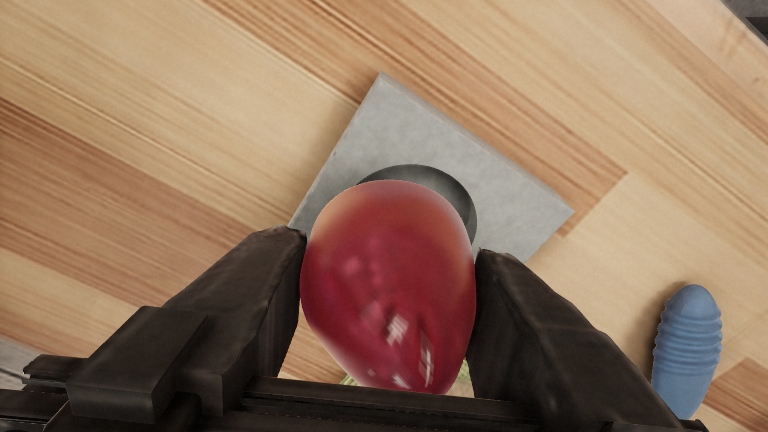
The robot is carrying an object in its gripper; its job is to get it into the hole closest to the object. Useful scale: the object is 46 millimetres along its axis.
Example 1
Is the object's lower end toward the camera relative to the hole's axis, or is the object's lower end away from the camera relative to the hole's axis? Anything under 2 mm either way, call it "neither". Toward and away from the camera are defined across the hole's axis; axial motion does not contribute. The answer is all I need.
toward
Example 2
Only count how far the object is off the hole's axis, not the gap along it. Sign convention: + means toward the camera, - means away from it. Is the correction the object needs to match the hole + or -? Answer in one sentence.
The correction is -.
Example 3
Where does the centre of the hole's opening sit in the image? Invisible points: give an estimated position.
(406, 229)
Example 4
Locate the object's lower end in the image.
(388, 250)
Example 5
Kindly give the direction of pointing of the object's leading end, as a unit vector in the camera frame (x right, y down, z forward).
[0.02, -0.45, 0.89]
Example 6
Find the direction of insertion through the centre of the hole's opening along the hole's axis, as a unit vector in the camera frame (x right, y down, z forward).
[0.02, -0.44, 0.90]
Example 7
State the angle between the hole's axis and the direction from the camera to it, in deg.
28 deg
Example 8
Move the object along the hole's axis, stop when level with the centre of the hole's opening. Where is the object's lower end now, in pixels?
(388, 222)
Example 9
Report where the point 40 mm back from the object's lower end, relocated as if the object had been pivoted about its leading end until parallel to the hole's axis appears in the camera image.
(387, 368)
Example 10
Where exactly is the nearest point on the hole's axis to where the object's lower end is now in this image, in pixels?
(409, 258)
